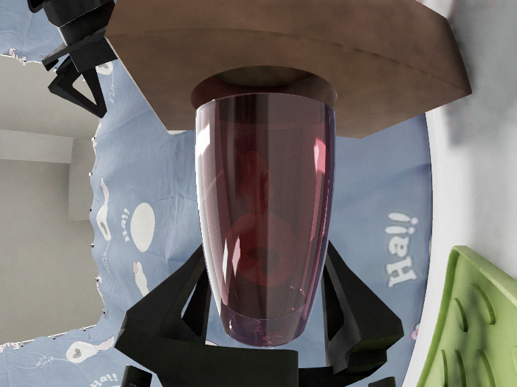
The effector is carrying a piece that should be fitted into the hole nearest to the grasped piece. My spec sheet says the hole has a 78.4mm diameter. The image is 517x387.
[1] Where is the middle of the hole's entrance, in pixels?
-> (263, 102)

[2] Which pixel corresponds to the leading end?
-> (265, 116)

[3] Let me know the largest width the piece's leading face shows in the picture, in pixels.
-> 140 px

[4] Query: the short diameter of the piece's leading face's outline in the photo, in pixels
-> 38 px

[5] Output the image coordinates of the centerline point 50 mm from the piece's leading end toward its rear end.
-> (265, 206)

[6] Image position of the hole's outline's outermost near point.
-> (262, 65)

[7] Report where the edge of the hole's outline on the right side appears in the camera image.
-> (334, 104)

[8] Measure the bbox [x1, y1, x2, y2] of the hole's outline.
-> [190, 65, 336, 124]

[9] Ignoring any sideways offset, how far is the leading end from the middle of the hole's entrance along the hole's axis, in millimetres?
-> 6 mm

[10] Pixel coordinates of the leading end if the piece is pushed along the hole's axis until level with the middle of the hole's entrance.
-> (265, 106)

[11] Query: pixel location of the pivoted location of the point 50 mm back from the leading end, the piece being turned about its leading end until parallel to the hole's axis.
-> (266, 207)

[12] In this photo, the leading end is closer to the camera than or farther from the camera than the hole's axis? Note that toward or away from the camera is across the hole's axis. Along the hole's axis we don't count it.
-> Farther

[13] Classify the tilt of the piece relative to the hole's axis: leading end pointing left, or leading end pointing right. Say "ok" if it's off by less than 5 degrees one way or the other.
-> ok

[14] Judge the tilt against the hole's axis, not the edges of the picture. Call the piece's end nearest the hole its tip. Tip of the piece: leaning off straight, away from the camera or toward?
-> Toward

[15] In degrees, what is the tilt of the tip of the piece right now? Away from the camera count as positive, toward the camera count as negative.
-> -4.7°

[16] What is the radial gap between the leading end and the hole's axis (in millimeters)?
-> 5 mm
